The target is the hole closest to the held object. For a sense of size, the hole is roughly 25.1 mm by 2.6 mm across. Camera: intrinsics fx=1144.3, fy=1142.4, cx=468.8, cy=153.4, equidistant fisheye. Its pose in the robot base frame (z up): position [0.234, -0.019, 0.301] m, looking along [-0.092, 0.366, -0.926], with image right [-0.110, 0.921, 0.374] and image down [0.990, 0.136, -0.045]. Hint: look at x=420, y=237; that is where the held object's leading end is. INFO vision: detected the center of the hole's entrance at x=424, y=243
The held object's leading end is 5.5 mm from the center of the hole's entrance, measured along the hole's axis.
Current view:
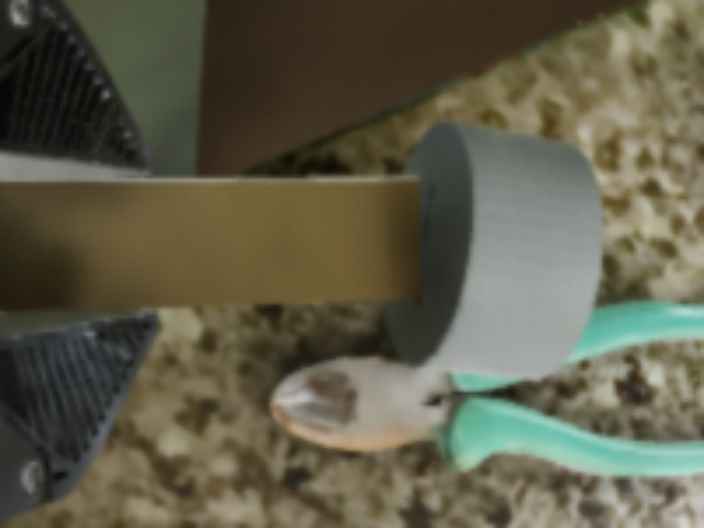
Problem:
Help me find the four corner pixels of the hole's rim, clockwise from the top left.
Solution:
x=429, y=185, x=434, y=184, x=418, y=303, x=414, y=302
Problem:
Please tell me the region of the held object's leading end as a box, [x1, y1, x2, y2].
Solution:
[418, 178, 422, 297]
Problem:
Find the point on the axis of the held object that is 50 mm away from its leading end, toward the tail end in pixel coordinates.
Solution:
x=165, y=242
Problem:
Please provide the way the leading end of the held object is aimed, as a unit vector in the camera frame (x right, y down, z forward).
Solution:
[0.93, 0.00, 0.37]
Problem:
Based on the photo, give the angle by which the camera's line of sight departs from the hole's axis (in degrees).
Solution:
70°
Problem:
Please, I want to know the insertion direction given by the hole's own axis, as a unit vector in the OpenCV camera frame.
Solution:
[0.92, 0.16, 0.36]
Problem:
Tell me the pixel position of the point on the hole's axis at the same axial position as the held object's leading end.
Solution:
x=399, y=240
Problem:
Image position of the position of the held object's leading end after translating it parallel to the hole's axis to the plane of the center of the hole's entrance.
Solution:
x=446, y=241
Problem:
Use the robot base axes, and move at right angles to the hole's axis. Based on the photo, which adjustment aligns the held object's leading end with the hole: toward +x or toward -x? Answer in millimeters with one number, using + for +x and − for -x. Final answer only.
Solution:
1
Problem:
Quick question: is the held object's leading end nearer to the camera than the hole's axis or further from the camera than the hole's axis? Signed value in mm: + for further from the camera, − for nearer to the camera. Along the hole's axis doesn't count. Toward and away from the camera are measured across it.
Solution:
-13
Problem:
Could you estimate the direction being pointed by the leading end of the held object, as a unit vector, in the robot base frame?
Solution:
[-0.14, 0.99, 0.00]
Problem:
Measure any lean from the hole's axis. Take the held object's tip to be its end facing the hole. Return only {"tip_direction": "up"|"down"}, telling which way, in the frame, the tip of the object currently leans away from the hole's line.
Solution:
{"tip_direction": "up"}
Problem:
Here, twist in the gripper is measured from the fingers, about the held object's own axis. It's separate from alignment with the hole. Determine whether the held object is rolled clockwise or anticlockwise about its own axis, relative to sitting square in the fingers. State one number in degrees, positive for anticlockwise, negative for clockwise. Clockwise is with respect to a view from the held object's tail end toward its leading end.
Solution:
-1
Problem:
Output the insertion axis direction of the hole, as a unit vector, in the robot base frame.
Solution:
[0.02, 1.00, 0.00]
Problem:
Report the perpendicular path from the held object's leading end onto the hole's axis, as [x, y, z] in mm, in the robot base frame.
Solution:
[0.8, 0.0, -12.6]
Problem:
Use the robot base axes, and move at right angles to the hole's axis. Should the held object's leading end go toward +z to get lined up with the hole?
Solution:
no
